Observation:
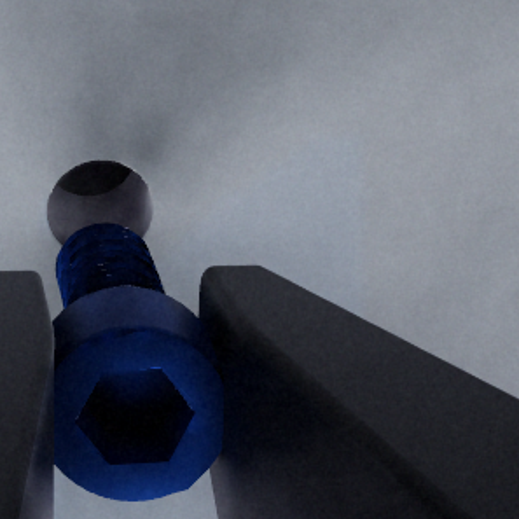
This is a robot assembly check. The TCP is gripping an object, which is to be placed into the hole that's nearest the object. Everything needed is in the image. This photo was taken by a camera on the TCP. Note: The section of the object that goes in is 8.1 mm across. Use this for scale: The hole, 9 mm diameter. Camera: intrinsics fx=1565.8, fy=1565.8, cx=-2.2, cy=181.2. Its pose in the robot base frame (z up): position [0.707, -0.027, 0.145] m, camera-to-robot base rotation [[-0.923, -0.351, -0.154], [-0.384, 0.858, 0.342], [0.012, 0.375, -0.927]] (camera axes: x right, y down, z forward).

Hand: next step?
Tilt the object's back end 5° to the far side, pivoting on its leading end. Shift the object 0.5 mm right and 1.6 mm to the near side. Then guide it straight in.
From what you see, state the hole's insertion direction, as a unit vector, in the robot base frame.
[0.00, 0.00, -1.00]
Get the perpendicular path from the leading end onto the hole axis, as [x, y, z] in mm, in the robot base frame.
[0.4, -1.6, 0.0]
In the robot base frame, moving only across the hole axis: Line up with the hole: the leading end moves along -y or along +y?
-y
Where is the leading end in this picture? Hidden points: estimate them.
(103, 266)
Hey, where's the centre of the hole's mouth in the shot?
(100, 210)
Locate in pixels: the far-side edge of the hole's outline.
(108, 257)
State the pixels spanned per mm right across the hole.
11.6
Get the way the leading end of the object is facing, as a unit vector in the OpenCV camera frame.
[-0.01, -0.29, 0.96]
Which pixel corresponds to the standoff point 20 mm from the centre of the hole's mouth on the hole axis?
(119, 315)
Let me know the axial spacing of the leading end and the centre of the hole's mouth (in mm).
7.8 mm
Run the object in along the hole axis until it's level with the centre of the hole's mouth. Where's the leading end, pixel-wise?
(97, 227)
